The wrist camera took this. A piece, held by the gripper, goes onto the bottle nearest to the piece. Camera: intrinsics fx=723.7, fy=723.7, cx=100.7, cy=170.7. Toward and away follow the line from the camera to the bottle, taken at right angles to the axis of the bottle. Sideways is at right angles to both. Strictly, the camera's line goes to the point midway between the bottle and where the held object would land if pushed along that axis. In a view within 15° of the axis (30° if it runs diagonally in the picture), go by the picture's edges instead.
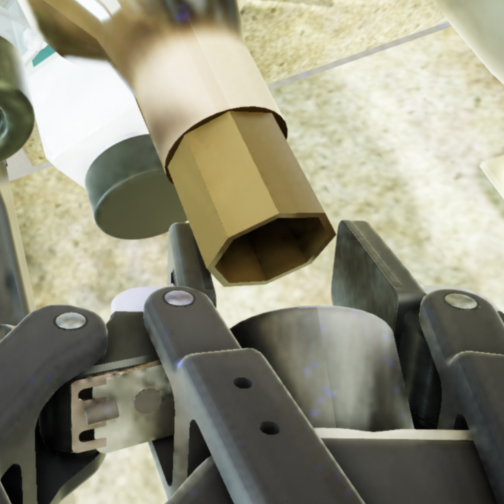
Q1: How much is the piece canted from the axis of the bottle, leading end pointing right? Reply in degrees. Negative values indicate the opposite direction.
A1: 15

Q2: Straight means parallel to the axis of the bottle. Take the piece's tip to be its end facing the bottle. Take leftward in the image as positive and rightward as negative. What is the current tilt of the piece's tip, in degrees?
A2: -15°

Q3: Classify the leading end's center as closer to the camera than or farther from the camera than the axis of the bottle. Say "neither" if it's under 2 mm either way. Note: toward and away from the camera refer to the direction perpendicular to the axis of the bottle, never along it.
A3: Farther
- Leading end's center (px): (303, 336)
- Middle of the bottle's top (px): (272, 251)
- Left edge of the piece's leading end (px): (221, 346)
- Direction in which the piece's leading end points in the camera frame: [0.02, -0.83, 0.56]
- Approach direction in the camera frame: [-0.24, -0.76, 0.61]
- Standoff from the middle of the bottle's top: 14.7 mm
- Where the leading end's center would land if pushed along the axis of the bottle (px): (273, 269)
